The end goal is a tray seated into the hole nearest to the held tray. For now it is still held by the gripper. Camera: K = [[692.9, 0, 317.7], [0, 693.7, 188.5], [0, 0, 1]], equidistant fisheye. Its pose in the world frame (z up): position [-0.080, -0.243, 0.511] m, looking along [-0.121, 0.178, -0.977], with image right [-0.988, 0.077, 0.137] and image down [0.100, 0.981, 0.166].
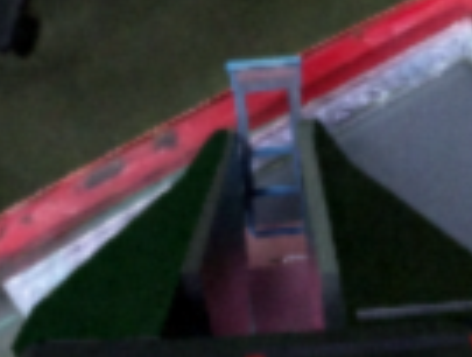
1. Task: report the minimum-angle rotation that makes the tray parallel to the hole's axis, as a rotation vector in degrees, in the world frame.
[9, 0, -1]

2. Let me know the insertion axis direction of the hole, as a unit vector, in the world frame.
[0.00, 1.00, 0.00]

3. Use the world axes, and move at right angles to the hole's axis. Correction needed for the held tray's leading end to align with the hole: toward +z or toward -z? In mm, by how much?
Unclear from this view: probably between 1.0 mm +z and 13.0 mm +z. A closer look or another angle would help.

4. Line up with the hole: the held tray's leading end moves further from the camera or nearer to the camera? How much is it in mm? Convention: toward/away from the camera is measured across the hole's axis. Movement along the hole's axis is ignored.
Unclear from this view: probably between 12.0 mm nearer and 2.0 mm further. I'd look again from closer, or from another side.

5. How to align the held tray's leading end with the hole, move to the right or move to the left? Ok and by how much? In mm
Right, 5.9 mm

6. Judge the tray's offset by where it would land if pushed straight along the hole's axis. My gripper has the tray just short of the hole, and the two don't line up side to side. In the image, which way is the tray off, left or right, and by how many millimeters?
Left, 5.9 mm

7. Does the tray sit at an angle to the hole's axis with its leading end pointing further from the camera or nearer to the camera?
Further

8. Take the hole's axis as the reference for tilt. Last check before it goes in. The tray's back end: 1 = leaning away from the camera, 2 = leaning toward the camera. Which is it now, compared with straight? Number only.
2

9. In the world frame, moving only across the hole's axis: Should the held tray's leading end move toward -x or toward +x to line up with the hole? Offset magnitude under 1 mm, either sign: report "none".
-x

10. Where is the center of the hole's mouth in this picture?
(306, 256)

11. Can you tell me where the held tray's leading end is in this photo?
(279, 235)

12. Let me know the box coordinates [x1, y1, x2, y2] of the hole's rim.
[273, 252, 339, 261]

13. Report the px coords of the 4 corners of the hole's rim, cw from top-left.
(273, 259), (338, 252), (339, 254), (273, 261)

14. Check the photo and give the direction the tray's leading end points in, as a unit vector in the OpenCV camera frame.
[0.07, 0.94, 0.33]

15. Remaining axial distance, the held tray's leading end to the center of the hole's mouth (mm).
5.0 mm

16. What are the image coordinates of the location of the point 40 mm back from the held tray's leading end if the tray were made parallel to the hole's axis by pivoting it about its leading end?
(264, 67)

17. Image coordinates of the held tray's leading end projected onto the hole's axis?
(304, 236)

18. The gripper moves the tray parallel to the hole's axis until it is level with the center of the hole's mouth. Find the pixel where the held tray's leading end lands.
(281, 255)
